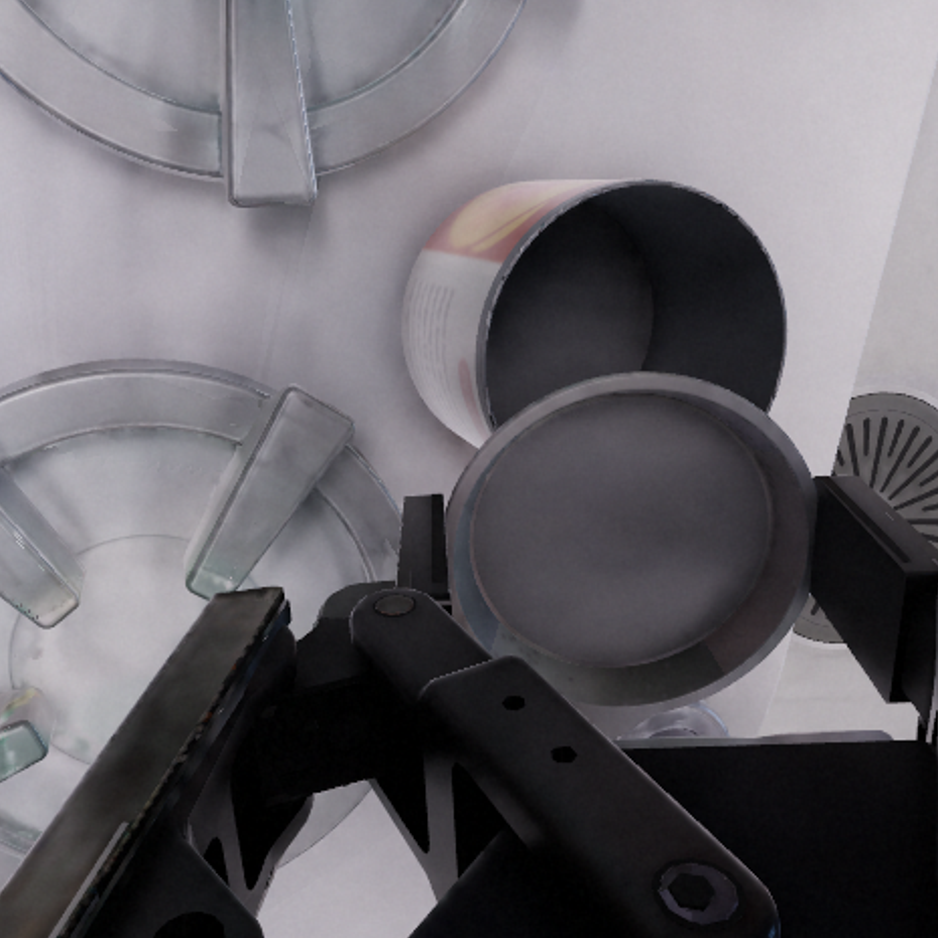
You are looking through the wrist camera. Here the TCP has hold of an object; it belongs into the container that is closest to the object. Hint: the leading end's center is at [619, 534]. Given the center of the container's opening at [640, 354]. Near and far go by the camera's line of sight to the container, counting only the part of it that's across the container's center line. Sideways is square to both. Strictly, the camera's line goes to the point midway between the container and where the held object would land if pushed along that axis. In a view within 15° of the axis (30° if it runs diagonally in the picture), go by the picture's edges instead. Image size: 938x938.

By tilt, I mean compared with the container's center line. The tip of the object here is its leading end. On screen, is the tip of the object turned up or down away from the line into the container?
up

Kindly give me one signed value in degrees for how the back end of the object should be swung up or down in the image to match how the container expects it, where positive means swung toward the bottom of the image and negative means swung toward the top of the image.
-12°

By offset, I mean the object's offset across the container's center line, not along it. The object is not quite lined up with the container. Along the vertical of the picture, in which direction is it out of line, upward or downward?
Downward

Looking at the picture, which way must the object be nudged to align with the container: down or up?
Up

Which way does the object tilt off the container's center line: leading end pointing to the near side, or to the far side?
far side

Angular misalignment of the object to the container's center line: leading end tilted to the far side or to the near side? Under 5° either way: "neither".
far side

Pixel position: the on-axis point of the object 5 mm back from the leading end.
[625, 547]

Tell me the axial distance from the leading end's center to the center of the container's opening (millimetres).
10.2

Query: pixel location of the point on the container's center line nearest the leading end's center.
[668, 362]

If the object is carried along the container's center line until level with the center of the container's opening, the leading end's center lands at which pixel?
[595, 517]
